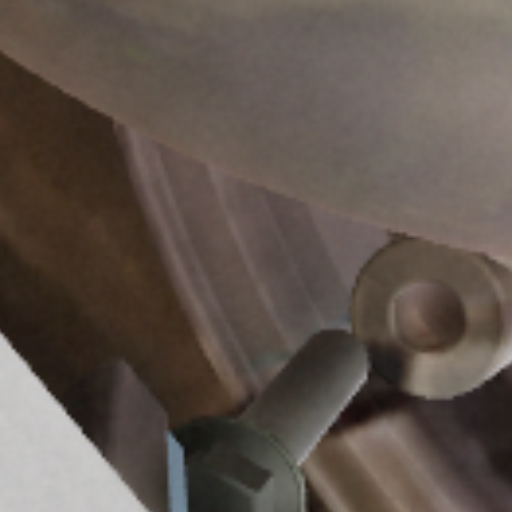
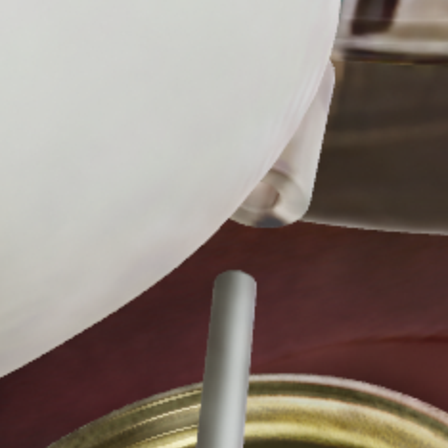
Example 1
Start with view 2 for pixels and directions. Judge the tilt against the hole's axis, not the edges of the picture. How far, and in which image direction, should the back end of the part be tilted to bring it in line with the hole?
5.3° to the left

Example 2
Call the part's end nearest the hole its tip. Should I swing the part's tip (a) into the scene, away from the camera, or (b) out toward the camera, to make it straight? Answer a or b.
b

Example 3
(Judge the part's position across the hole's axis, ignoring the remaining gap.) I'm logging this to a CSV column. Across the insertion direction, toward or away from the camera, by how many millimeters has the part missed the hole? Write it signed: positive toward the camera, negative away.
-5

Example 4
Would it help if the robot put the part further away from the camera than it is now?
No
